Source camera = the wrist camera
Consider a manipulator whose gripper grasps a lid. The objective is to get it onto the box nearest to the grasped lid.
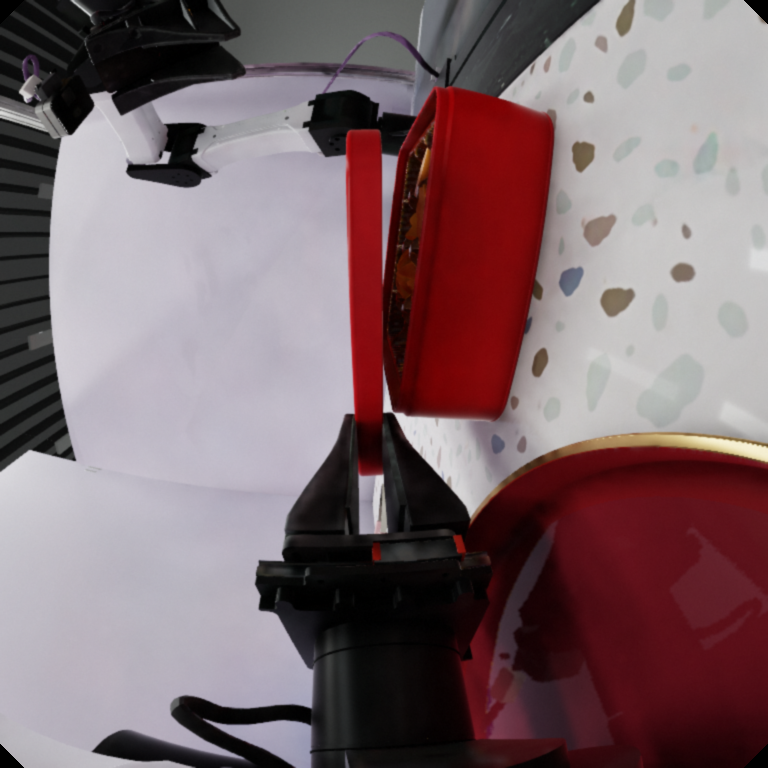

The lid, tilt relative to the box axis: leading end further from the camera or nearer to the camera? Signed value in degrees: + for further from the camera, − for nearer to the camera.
-1.5
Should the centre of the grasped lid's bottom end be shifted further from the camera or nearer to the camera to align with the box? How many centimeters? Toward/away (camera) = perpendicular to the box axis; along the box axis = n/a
Can't tell exactly from this view: probably between 0.40 cm further and 2.70 cm further. I'd look again from closer, or from another side.
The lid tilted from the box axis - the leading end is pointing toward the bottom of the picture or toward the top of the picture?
Up
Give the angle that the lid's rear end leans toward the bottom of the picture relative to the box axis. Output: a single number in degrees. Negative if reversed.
+6.8
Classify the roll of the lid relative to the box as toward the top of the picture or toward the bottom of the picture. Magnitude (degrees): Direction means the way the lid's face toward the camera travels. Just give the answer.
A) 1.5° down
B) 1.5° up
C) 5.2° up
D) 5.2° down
D
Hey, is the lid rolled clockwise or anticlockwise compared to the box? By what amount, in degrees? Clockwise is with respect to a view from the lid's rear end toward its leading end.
5.2° clockwise
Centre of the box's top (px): (398, 246)
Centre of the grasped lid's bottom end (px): (376, 289)
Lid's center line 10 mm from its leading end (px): (361, 289)
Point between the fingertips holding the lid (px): (370, 435)
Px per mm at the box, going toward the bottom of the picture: 1.4
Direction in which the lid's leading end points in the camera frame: [1.00, -0.03, 0.05]
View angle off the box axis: 83.6°
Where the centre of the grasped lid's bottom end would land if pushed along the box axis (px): (395, 291)
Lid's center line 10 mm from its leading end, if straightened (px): (361, 287)
